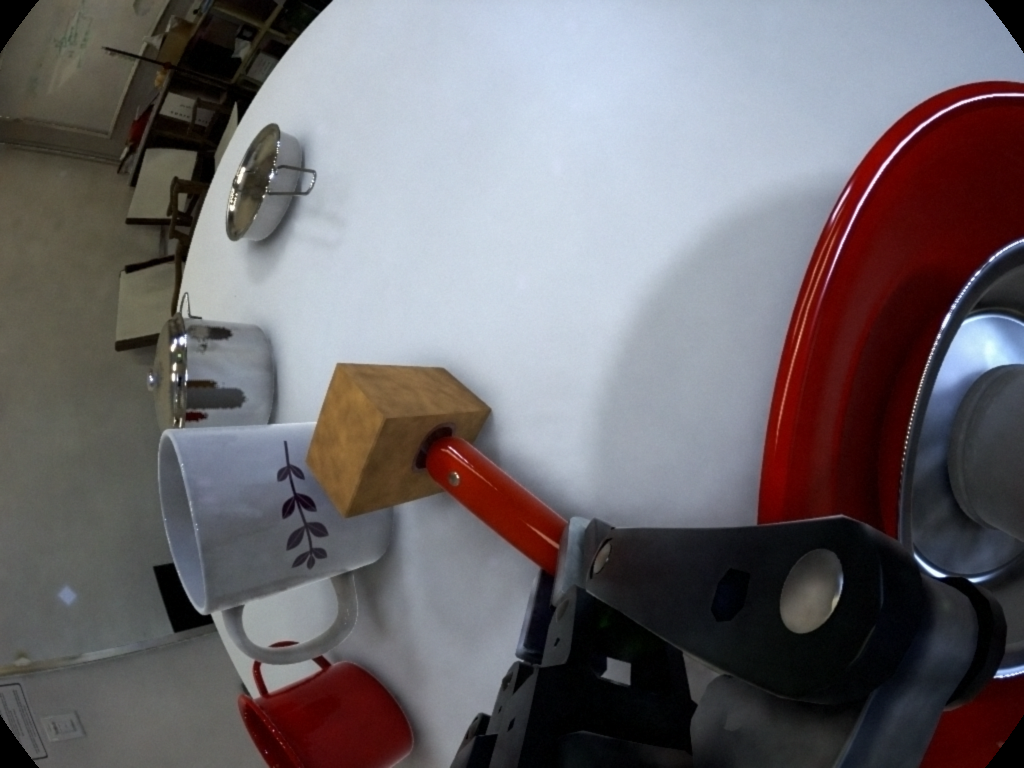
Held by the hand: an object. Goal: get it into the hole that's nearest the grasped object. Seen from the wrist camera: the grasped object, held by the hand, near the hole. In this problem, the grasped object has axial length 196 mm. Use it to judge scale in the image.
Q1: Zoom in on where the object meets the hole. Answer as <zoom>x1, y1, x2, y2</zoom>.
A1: <zoom>380, 400, 590, 610</zoom>
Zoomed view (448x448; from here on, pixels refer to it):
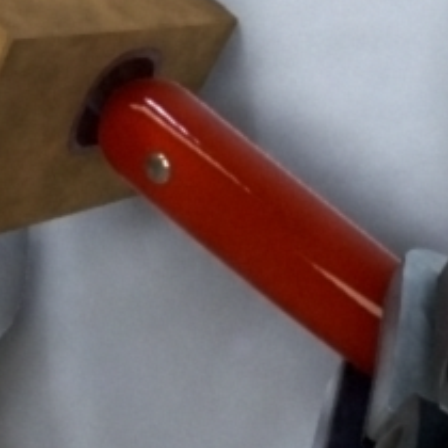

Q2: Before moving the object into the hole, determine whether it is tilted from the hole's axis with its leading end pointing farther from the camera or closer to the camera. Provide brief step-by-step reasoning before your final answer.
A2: If it were straight, the object would be seen about 61° from end-on
It's seen about 57° from end-on
Its tail end leans 61 - 57 = 4° closer to the camera, so its leading end points farther from the camera
So: Farther

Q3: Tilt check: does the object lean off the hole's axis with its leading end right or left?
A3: Left

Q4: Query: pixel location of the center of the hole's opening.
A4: (115, 103)

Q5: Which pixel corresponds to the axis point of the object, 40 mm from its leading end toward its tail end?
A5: (295, 249)

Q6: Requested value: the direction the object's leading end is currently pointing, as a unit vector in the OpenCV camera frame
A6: [-0.74, -0.47, 0.49]

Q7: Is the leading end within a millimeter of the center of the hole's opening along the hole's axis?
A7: Yes

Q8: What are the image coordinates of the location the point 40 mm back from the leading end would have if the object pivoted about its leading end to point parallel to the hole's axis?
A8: (285, 267)

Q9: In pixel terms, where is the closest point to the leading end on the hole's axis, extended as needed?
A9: (115, 103)

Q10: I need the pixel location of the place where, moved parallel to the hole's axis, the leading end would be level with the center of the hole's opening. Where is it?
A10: (116, 102)
